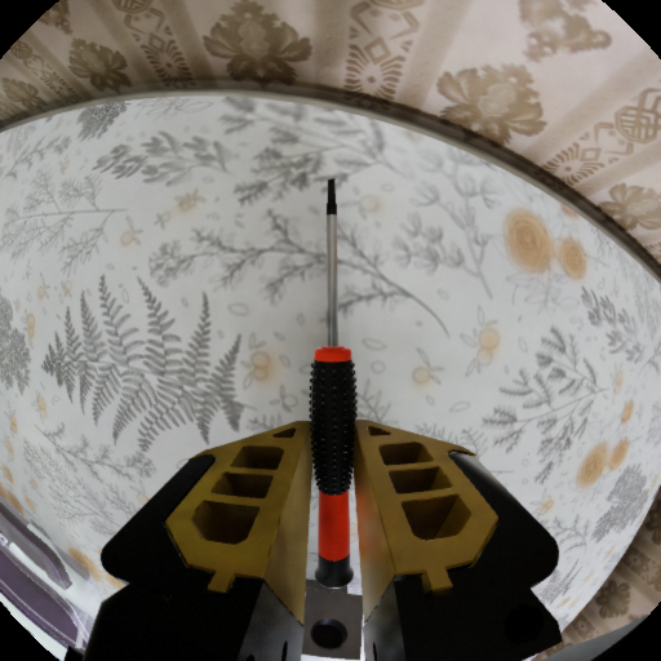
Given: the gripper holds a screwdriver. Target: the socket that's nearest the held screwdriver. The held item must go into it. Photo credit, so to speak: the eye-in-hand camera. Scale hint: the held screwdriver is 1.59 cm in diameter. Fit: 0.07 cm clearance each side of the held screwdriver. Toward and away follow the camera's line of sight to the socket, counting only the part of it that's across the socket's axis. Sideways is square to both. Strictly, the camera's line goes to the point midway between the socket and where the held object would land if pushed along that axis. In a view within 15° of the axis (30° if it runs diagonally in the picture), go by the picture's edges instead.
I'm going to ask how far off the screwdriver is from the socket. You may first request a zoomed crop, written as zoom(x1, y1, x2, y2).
zoom(210, 391, 480, 661)
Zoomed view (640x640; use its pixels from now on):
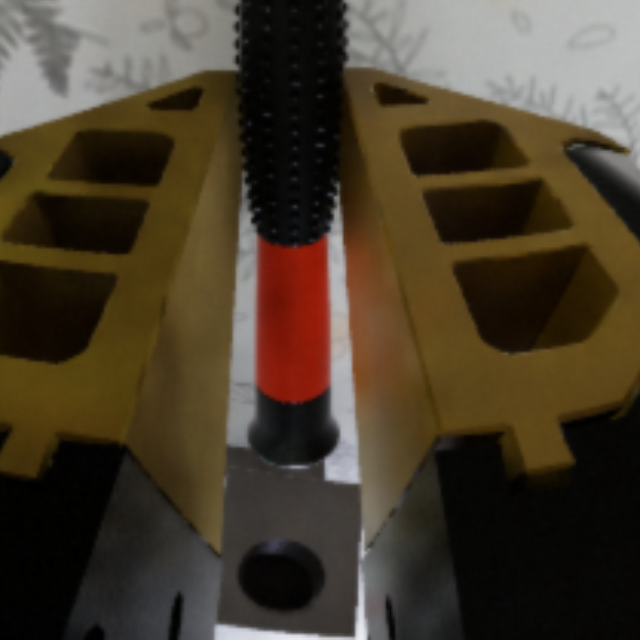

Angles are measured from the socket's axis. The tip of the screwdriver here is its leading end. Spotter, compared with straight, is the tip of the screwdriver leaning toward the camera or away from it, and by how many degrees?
Toward the camera, 6.3°

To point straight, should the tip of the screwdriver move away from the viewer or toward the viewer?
away

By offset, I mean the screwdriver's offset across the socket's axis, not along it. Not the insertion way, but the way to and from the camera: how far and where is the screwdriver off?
13 mm too far from the camera

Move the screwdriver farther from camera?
No

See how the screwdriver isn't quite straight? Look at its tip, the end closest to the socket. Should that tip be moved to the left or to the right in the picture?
Left
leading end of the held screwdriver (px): [293, 438]
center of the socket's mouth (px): [281, 574]
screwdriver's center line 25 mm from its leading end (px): [292, 343]
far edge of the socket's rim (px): [300, 543]
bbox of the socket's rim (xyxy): [237, 539, 324, 611]
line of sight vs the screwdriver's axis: 38.4°
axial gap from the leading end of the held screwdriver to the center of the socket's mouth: 37 mm
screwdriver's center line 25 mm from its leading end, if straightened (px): [324, 369]
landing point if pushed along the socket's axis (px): [260, 505]
